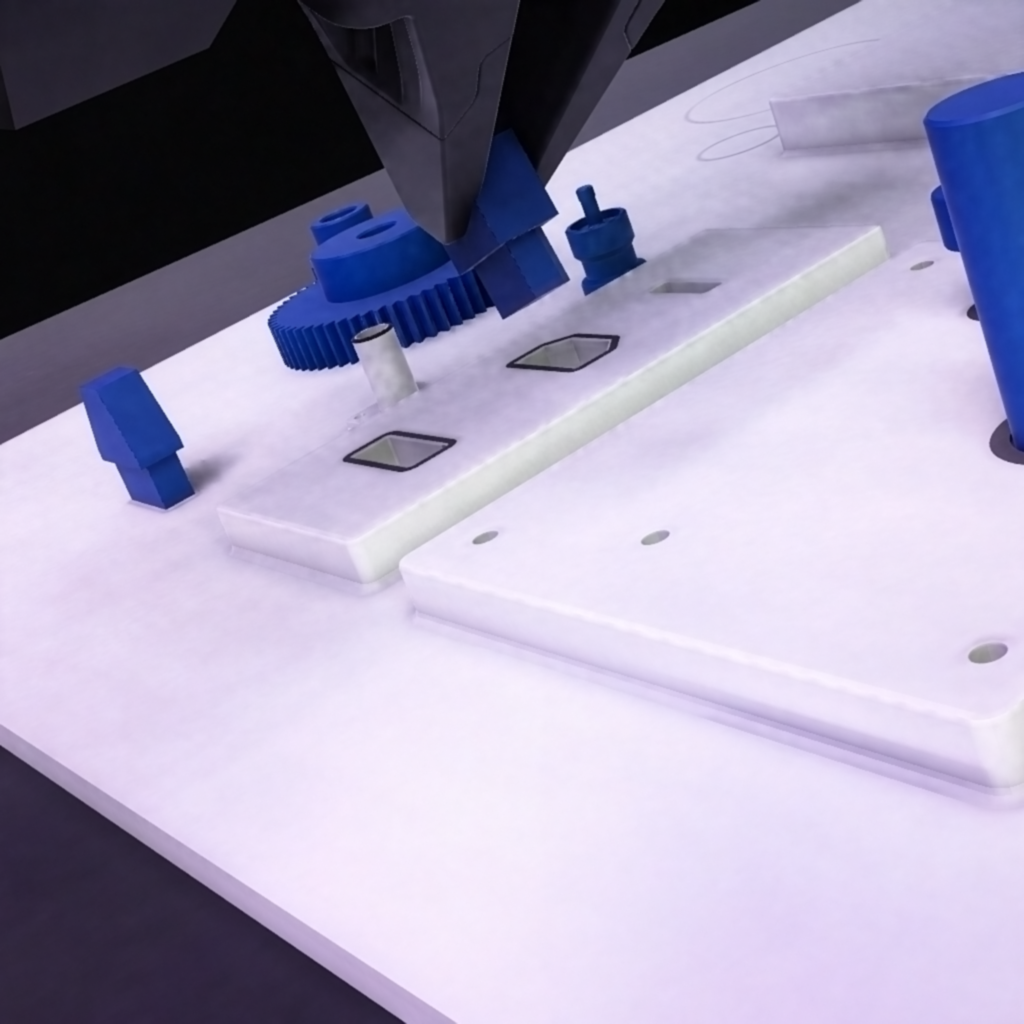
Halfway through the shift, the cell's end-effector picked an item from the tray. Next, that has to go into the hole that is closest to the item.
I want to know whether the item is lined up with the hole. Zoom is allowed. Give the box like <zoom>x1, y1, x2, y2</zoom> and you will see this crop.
<zoom>440, 140, 790, 490</zoom>
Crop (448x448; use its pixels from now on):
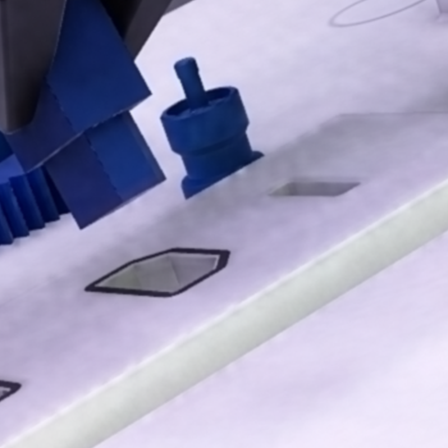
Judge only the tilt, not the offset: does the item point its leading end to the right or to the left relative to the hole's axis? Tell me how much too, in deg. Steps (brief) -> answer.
Leading end at x=125, y=203
10 mm back along its center line: x=88, y=136
If it were straight, that would be at x=99, y=133
The difference has a component of 11.7 px to the left
At about 7.67 px/mm, that's 11.7 / 7.67 = 1.5 mm
Its top leans asin(1.5 / 10) = 9° that way, so its leading end points to the right
Answer: 9 deg right
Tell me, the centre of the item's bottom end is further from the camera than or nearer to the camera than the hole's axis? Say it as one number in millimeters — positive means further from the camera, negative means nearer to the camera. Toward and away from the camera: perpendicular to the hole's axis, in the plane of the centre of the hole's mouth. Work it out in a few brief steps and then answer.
Leading end at x=125, y=203, hole at x=163, y=271
Gap along the axis ≈ 12.0 mm
Pushed straight in, it lands at x=156, y=286
Its miss has a component of 11.2 px nearer to the camera
Scale that way ≈ 2.07 px/mm
Offset = 11.2 / 2.07 = 5.4 mm
Answer: -5.4
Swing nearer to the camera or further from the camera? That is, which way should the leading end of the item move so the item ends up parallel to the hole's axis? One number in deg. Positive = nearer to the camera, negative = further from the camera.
-15
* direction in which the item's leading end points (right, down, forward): [0.49, 0.87, 0.07]
